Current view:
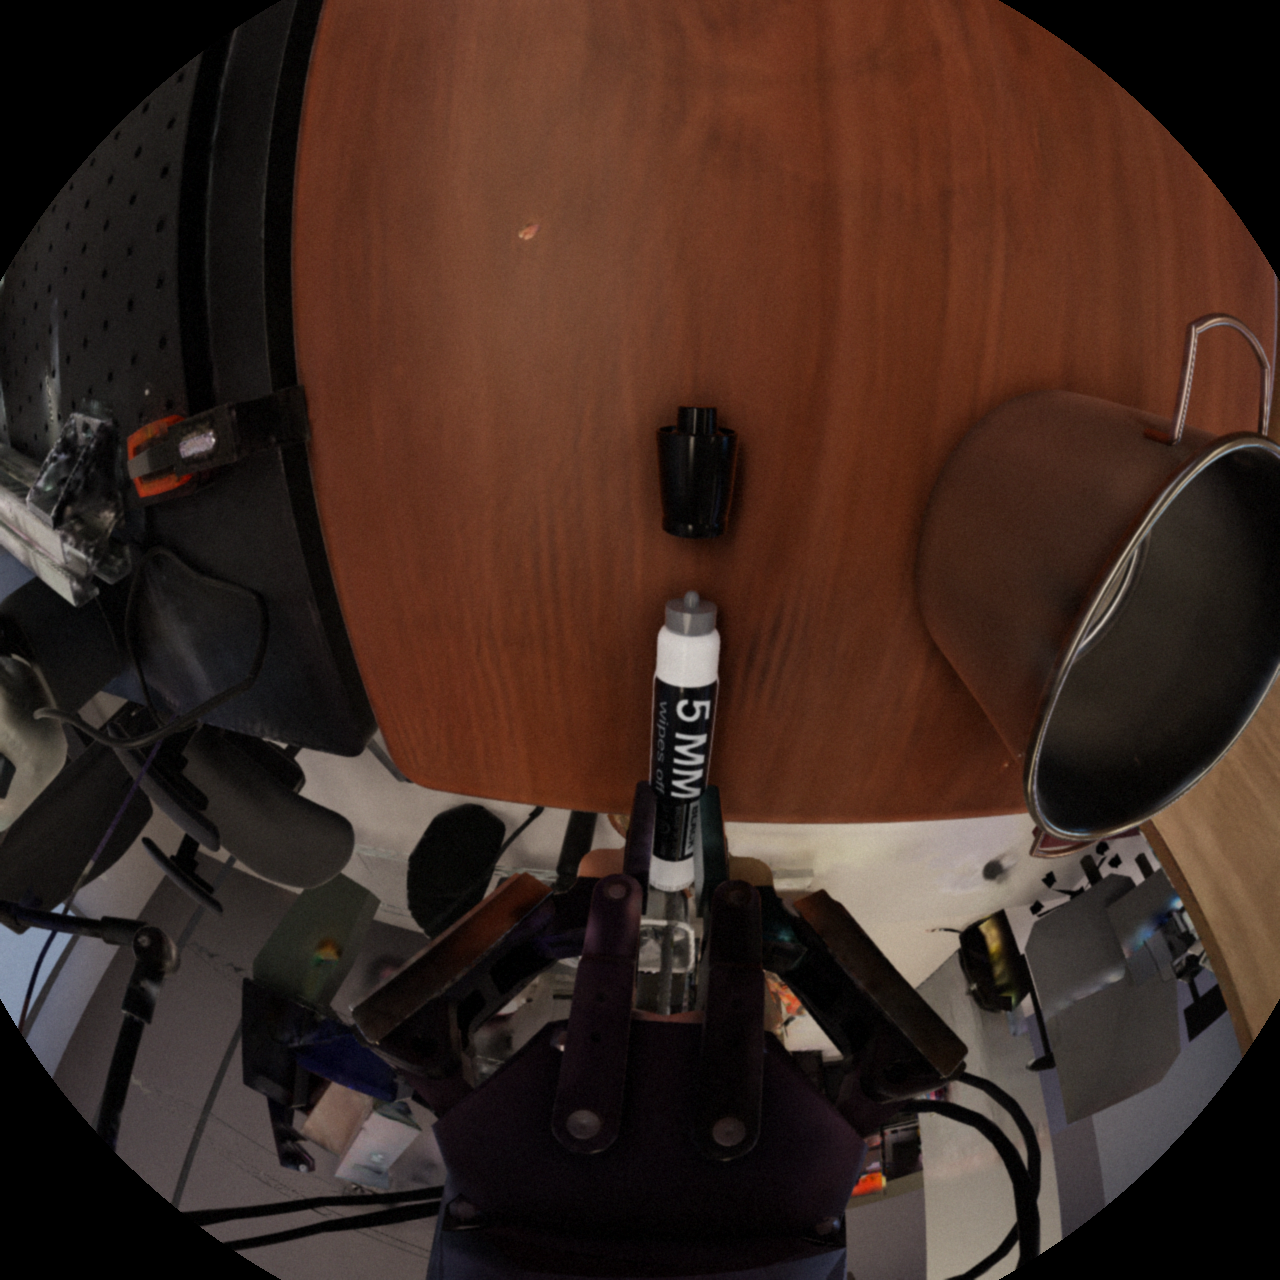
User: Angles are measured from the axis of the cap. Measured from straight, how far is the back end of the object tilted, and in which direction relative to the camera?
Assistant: 9°, toward the camera
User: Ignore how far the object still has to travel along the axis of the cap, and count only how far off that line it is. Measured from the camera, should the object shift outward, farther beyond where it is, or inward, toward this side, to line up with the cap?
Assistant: Inward
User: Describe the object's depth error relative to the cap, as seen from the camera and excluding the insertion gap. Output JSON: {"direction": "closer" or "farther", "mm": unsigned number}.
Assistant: {"direction": "farther", "mm": 2.2}
